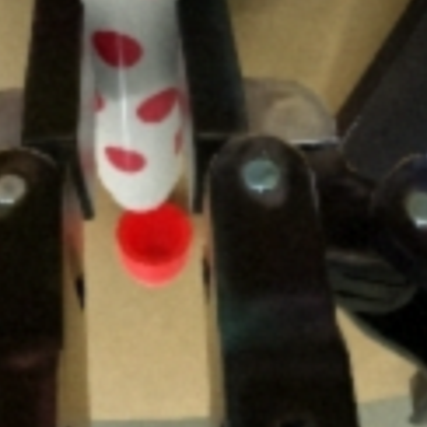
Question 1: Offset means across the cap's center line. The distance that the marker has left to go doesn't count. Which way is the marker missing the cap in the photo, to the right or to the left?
It's missing it to the left.
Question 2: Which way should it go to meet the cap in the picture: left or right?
Right
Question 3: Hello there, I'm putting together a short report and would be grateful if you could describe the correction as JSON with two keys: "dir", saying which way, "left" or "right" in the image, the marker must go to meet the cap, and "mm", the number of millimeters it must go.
{"dir": "right", "mm": 2.5}
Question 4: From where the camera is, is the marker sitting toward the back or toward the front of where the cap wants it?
back
